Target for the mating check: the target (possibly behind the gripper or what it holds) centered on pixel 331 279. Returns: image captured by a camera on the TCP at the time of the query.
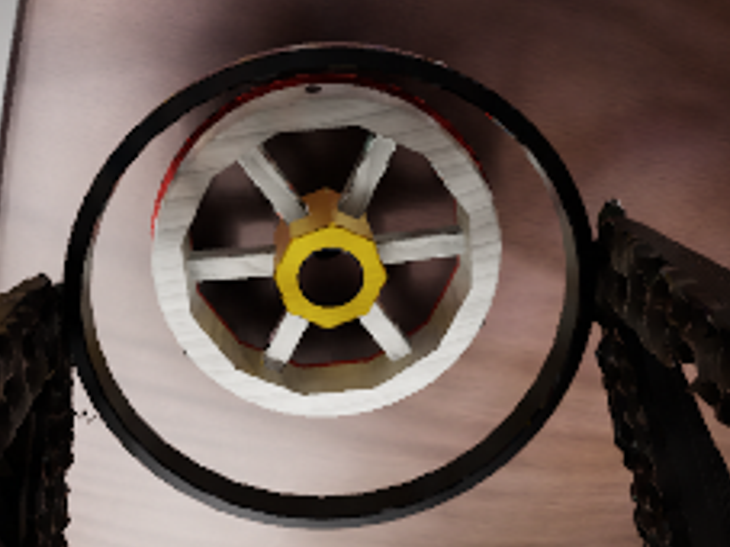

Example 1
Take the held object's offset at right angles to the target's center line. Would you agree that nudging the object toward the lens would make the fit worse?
Yes
